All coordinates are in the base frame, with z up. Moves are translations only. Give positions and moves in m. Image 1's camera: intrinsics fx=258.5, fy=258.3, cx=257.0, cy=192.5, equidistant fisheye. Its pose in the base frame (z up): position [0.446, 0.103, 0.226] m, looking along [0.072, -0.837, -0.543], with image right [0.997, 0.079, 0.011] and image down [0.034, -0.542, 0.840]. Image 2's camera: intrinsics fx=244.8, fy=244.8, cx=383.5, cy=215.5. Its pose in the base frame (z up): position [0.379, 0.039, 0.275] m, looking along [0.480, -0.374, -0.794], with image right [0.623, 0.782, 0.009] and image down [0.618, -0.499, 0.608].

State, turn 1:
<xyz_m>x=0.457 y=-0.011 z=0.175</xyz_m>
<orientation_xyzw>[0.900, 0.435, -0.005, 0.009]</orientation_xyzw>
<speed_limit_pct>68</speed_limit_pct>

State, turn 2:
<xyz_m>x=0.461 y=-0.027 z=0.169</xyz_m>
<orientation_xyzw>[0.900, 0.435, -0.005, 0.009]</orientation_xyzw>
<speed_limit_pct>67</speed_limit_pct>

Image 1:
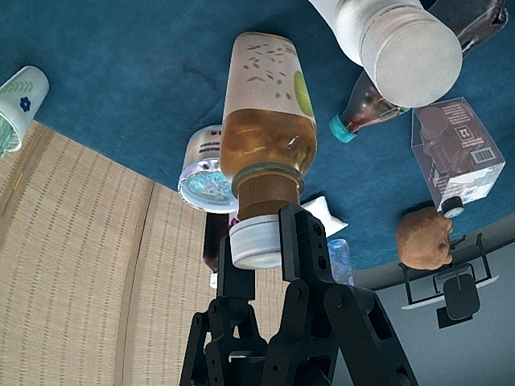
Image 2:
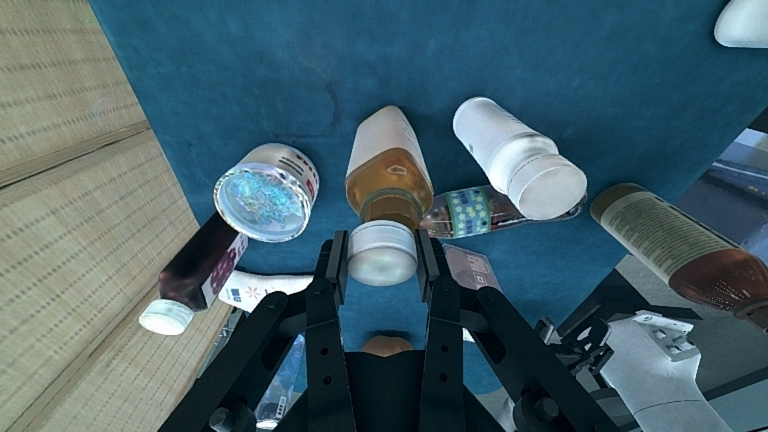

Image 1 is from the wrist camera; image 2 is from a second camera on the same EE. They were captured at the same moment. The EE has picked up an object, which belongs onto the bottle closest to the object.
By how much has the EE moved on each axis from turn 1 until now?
x=0.004 y=-0.016 z=-0.006
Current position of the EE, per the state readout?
x=0.461 y=-0.027 z=0.169
